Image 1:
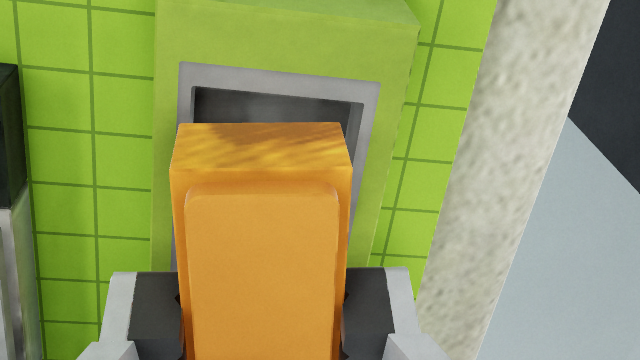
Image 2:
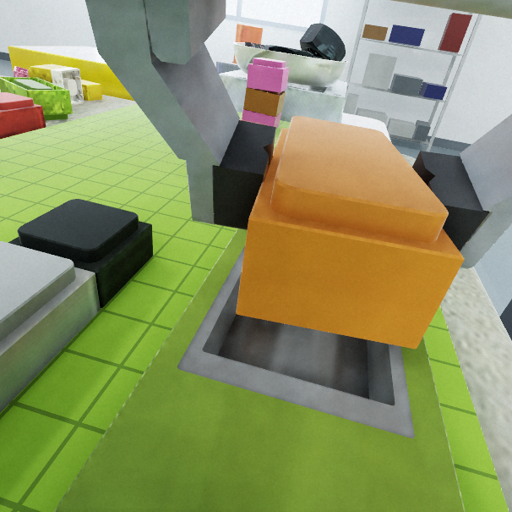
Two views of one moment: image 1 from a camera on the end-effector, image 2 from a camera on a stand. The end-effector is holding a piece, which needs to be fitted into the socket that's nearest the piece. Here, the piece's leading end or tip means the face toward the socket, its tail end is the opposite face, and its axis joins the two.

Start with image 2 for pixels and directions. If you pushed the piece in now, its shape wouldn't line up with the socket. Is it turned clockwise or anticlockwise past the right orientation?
It's turned anticlockwise past it.

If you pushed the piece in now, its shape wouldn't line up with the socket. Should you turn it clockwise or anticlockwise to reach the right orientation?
Turn it clockwise.

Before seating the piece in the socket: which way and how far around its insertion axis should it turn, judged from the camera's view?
clockwise 6.2°
